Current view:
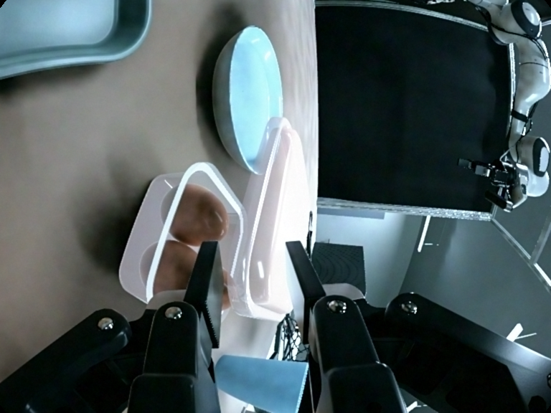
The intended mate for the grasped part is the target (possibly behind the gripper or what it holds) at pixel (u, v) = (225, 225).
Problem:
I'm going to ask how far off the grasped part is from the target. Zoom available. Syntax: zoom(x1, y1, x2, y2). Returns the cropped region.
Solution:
zoom(70, 10, 400, 340)
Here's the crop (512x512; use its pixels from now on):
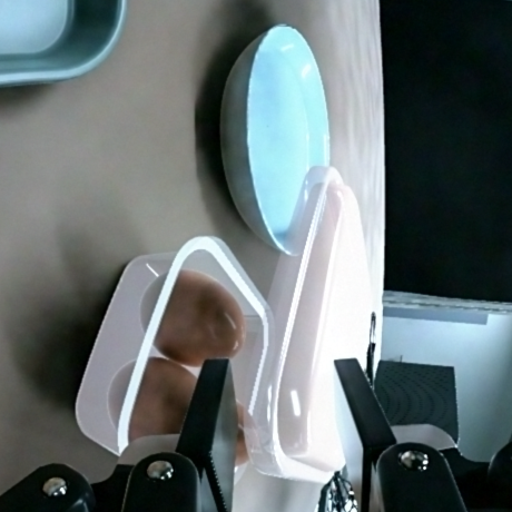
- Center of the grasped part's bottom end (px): x=319, y=342
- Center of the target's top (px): x=241, y=334
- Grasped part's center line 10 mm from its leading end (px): x=346, y=344
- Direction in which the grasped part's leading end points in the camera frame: [-0.96, -0.06, 0.26]
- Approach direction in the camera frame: [-0.96, -0.08, 0.26]
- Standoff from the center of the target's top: 33 mm
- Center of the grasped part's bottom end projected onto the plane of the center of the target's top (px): x=238, y=332
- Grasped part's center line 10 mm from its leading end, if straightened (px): x=346, y=345
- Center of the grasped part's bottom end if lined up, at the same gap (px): x=321, y=344
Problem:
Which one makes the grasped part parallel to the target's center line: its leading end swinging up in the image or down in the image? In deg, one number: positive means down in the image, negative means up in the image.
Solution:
-1
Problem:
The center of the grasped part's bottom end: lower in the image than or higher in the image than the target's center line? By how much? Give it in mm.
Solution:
Higher, 1 mm
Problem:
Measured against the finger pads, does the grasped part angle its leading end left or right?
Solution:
Left
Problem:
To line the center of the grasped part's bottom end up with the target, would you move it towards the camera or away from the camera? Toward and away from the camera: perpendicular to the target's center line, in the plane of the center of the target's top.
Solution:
Away
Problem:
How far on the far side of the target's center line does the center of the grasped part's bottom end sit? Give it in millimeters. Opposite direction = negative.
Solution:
-3
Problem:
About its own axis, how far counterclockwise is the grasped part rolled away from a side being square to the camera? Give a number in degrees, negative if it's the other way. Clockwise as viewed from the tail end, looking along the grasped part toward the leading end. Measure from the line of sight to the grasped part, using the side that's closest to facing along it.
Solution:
-23
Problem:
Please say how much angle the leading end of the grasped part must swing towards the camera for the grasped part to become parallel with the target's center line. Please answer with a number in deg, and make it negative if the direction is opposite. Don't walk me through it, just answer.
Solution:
0
